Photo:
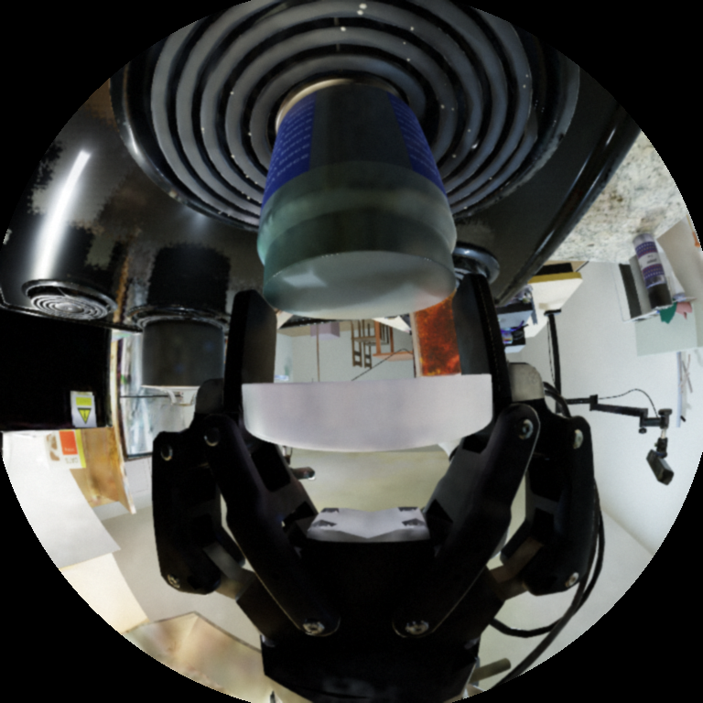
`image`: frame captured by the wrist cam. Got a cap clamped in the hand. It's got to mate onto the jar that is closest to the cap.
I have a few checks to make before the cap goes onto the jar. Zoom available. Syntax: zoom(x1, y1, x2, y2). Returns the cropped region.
zoom(140, 140, 510, 510)
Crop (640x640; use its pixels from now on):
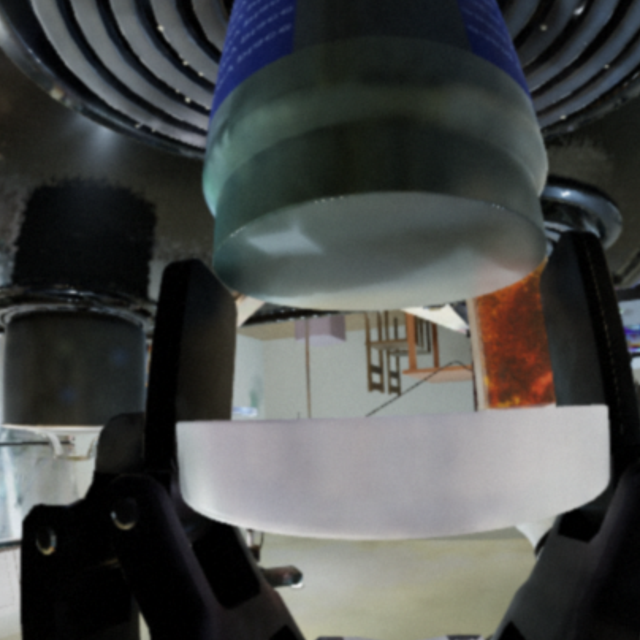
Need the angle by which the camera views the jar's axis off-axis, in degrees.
72
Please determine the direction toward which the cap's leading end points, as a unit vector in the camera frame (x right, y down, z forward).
[-0.02, -0.99, 0.13]
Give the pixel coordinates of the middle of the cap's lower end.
[390, 417]
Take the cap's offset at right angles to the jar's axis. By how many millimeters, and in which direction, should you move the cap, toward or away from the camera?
4 mm away from the camera
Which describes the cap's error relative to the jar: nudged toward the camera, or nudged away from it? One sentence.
It's nudged toward the camera.
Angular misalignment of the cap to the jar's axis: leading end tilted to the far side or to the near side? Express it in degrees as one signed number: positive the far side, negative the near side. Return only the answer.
1
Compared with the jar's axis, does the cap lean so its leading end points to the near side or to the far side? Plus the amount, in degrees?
1° to the far side
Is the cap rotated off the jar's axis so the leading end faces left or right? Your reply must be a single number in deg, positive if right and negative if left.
1
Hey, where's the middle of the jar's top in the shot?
[379, 273]
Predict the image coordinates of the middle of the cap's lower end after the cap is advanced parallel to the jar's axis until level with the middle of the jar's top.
[382, 265]
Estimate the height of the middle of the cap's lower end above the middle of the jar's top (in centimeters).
2.5
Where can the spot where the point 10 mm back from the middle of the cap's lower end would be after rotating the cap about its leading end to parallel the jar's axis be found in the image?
[393, 479]
